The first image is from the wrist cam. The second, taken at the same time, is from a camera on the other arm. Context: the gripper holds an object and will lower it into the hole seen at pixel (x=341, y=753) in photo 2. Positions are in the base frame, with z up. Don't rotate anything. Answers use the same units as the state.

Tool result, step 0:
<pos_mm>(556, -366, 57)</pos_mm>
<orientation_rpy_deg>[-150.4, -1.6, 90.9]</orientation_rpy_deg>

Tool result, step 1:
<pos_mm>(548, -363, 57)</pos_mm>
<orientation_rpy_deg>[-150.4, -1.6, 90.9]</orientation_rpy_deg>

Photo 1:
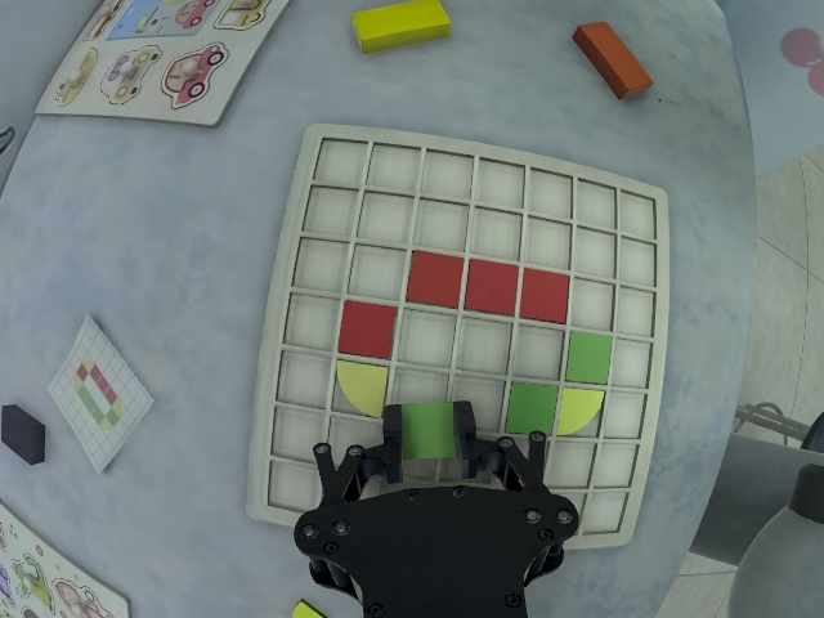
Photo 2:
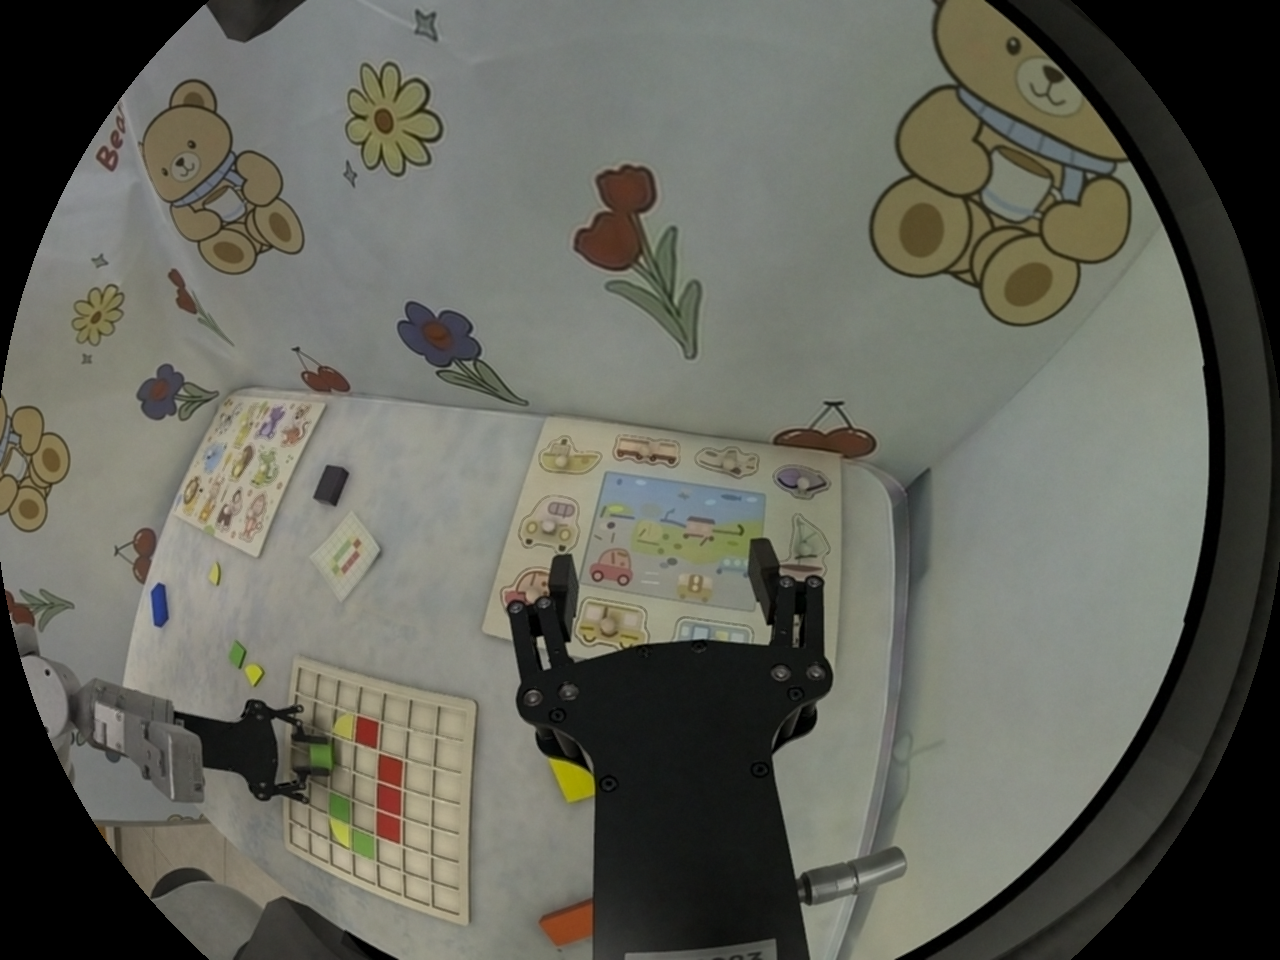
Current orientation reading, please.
[-150.4, -1.6, 90.9]

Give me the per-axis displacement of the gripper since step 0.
(-8, 3, 0)

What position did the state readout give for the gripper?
(548, -363, 57)

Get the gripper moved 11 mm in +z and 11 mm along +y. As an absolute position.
(548, -352, 68)
